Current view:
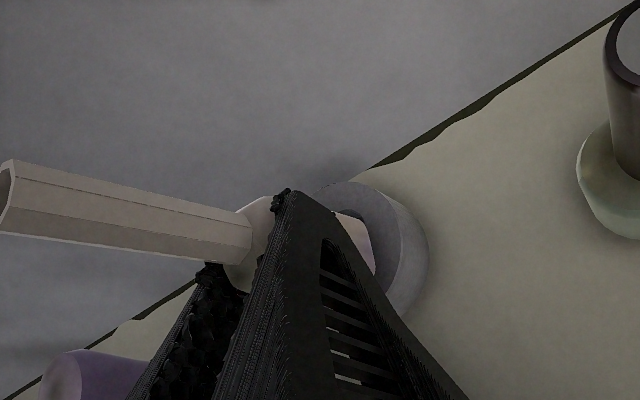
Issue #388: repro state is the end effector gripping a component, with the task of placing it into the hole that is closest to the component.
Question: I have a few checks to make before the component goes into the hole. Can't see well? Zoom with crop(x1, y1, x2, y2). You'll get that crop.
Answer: crop(100, 40, 460, 400)
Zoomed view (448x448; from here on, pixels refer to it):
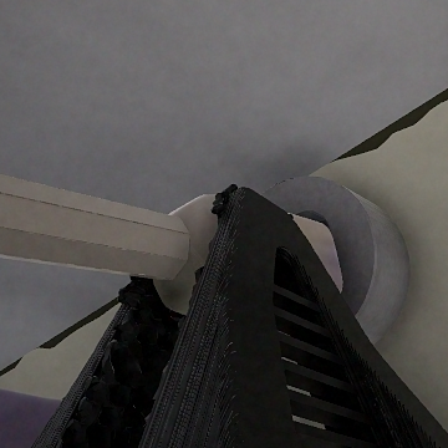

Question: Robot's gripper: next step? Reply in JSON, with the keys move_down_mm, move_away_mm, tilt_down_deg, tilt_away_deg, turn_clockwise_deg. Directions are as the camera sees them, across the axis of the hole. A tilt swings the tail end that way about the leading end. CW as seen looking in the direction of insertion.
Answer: {"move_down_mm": -2.0, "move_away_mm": 6.4, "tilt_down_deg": -4, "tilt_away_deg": -5, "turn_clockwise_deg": 0}
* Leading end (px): [307, 274]
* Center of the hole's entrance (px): [293, 261]
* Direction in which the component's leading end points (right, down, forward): [0.65, 0.21, 0.73]
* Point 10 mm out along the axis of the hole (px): [270, 254]
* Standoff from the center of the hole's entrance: 3 mm
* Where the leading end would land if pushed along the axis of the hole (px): [312, 275]
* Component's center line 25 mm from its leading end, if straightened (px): [243, 255]
